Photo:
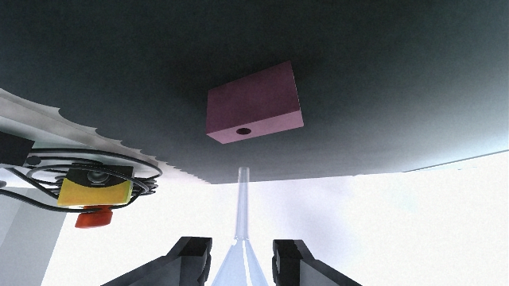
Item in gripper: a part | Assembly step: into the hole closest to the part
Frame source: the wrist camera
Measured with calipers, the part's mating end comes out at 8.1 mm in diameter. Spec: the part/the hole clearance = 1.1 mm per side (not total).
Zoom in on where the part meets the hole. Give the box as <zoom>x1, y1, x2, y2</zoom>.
<zoom>180, 110, 330, 260</zoom>
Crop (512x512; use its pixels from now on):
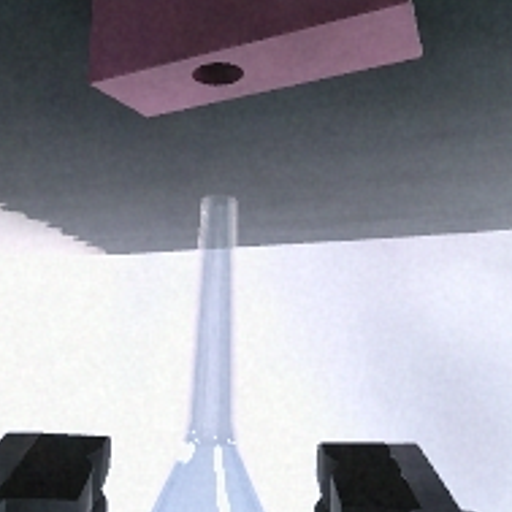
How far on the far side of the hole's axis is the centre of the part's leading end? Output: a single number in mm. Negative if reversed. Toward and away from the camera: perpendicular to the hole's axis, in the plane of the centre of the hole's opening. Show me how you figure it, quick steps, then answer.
Leading end at [219, 199], hole at [217, 74]
Gap along the axis ≈ 25.7 mm
Pushed straight in, it lands at [214, 71]
Its miss has a component of 3.6 px towards the camera
Scale that way ≈ 2.25 px/mm
Offset = 3.6 / 2.25 = 1.6 mm
Answer: -1.6
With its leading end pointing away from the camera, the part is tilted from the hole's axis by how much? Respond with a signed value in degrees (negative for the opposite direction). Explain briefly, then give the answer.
If it were straight, the part would be seen about 77° from end-on
It's seen about 68° from end-on
Its rear end leans 77 - 68 = 9° towards the camera, so its leading end points away from the camera
Answer: 9
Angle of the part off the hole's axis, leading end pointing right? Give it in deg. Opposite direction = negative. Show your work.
Leading end at [219, 199]
30 mm back along its center line: [212, 389]
If it were straight, that would be at [225, 388]
The difference has a component of 12.8 px left
At about 6.57 px/mm, that's 12.8 / 6.57 = 1.9 mm
Its rear end leans asin(1.9 / 30) = 4° that way, so its leading end points right
Answer: 4
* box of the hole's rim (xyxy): [191, 62, 243, 85]
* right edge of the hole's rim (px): [243, 73]
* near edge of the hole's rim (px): [217, 62]
